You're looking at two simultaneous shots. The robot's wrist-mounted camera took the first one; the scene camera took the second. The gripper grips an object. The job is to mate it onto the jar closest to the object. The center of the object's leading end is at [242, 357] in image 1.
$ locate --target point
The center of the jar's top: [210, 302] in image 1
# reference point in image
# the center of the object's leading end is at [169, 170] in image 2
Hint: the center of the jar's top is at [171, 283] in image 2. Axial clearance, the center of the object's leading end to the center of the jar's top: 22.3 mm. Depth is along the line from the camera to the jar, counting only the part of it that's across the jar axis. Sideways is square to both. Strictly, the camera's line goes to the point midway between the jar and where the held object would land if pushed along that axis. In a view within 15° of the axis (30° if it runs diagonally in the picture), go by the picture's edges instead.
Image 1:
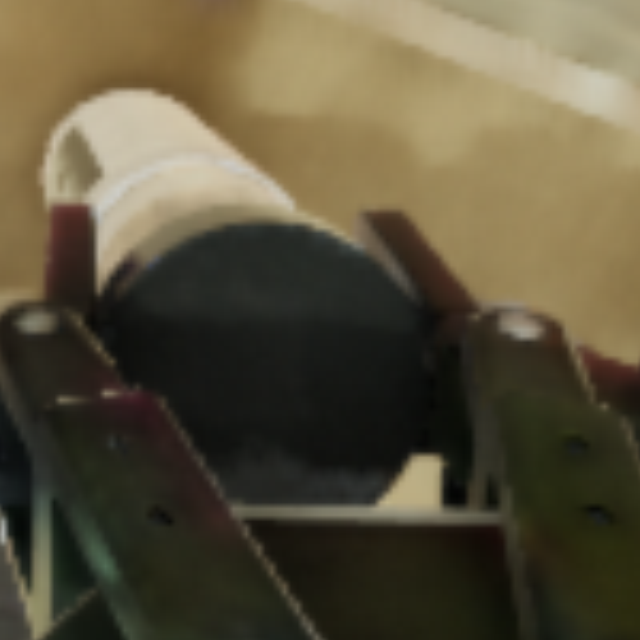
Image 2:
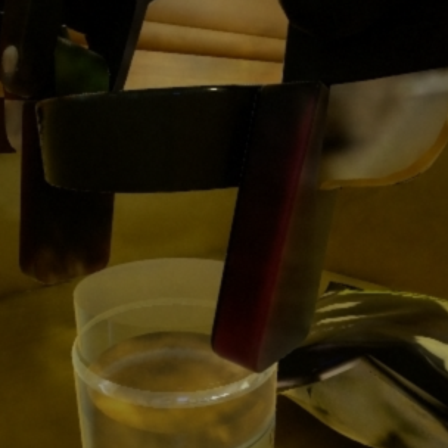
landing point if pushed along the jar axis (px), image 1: [208, 301]

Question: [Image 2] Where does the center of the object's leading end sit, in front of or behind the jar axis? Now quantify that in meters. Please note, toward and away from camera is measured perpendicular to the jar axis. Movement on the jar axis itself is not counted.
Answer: in front, 0.0004 m

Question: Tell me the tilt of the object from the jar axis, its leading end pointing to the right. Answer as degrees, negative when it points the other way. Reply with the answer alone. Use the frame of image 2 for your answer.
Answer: 0
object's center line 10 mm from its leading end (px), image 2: [167, 111]
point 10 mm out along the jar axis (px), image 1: [224, 325]

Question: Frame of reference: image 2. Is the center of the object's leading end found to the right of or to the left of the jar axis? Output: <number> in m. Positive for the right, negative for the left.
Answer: 0.0001

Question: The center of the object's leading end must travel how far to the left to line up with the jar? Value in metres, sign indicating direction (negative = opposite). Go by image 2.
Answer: 0.0001

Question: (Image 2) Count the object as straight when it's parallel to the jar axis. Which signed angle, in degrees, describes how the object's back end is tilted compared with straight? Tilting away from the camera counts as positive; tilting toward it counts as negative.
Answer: -4°

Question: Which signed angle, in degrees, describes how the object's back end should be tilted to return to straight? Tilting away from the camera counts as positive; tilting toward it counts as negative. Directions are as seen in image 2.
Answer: +4°
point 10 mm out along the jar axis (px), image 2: [170, 234]
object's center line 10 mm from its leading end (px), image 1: [258, 383]
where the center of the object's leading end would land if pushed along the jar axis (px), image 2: [171, 283]
